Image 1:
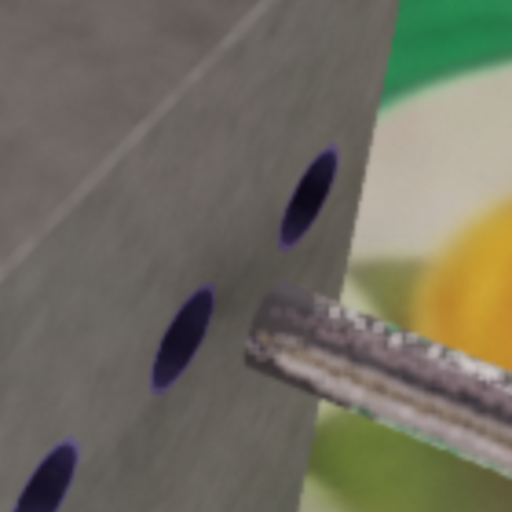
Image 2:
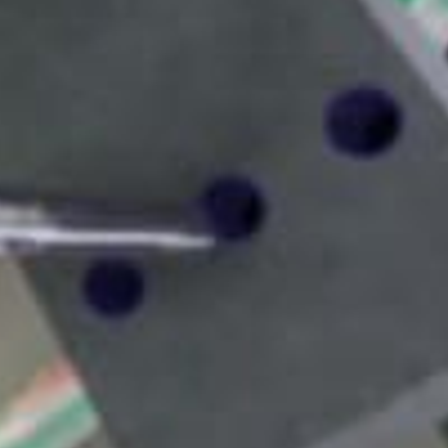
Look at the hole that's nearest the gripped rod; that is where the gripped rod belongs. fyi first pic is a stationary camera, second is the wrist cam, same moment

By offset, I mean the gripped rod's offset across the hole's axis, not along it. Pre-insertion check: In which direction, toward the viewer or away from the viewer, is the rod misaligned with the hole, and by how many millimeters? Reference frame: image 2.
Away from the viewer, 3 mm
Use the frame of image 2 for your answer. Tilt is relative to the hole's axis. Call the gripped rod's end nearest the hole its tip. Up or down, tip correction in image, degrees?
Down 4.6°
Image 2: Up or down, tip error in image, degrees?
Up 4.6°
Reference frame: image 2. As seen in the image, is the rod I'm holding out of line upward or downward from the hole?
downward
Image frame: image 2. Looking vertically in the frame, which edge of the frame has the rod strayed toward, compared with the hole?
The bottom edge
